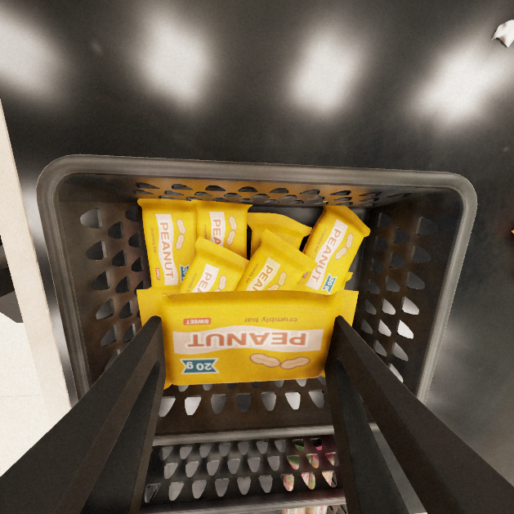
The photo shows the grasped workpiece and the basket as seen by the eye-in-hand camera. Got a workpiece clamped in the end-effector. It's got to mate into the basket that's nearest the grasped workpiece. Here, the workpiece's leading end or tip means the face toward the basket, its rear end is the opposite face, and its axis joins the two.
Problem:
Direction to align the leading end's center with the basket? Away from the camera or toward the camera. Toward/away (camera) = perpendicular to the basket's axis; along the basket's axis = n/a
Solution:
Away

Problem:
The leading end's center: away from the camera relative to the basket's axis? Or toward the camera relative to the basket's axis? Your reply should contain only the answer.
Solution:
Toward

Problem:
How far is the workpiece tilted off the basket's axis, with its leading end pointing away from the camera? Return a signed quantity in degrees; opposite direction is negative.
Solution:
-4

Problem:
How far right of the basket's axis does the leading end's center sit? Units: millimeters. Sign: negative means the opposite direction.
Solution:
-9.4

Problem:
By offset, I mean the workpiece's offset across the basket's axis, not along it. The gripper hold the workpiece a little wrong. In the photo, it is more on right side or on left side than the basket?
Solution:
Left side

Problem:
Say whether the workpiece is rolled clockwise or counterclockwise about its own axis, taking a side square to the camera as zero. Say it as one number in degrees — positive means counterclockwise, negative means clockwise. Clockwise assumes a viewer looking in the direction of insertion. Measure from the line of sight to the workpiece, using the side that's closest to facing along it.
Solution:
-5
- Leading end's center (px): [249, 326]
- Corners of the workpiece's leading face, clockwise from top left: [174, 289], [321, 287], [311, 357], [180, 363]
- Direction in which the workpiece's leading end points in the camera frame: [-0.10, -0.32, 0.94]
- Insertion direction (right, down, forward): [-0.09, -0.25, 0.96]
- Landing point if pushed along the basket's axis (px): [247, 296]
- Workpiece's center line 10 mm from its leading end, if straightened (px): [250, 343]
